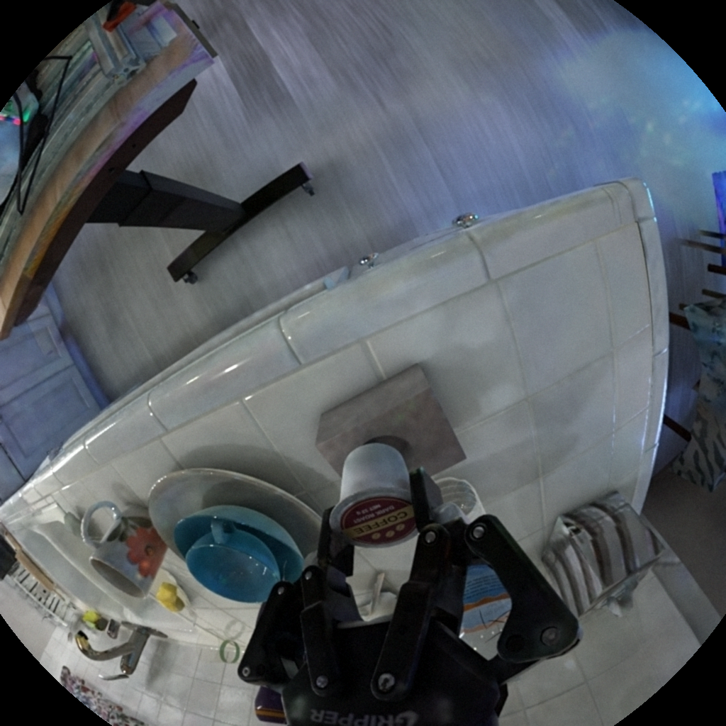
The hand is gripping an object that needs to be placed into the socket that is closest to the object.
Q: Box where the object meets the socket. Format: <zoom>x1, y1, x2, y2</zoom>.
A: <zoom>270, 380, 460, 570</zoom>
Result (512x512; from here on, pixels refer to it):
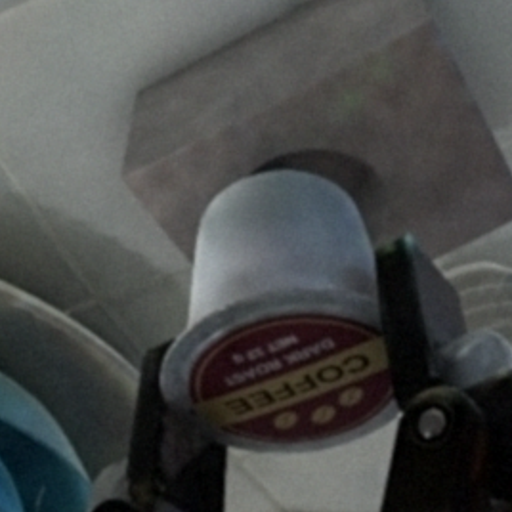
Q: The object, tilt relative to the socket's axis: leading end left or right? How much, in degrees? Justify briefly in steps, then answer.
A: Leading end at (279, 231)
30 mm back along its center line: (290, 325)
If it were straight, that would be at (288, 322)
The difference has a component of 1.5 px right
At about 4.97 px/mm, that's 1.5 / 4.97 = 0.3 mm
Its tail end leans asin(0.3 / 30) = 1° that way, so its leading end points left
Answer: 1 degree left
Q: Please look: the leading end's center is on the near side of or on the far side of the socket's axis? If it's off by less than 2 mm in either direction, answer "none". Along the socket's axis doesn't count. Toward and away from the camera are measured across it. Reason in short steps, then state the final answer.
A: Leading end at (279, 231), socket at (310, 214)
Gap along the axis ≈ 20.1 mm
Pushed straight in, it lands at (275, 180)
Its miss has a component of 38.0 px to the near side
Scale that way ≈ 3.07 px/mm
Offset = 38.0 / 3.07 = 12.4 mm
Answer: Near side
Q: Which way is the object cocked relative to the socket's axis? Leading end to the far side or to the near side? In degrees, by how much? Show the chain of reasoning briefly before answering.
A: Leading end at (279, 231)
30 mm back along its center line: (290, 325)
If it were straight, that would be at (288, 322)
The difference has a component of 3.0 px to the far side
At about 3.33 px/mm, that's 3.0 / 3.33 = 0.9 mm
Its tail end leans asin(0.9 / 30) = 2° that way, so its leading end points to the near side
Answer: 2 degrees to the near side
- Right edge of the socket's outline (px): (389, 203)
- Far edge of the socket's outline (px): (316, 272)
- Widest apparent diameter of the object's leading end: 161 px
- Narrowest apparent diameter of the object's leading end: 119 px
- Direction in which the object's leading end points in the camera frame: [-0.04, -0.37, 0.93]
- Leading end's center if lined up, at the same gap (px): (318, 265)
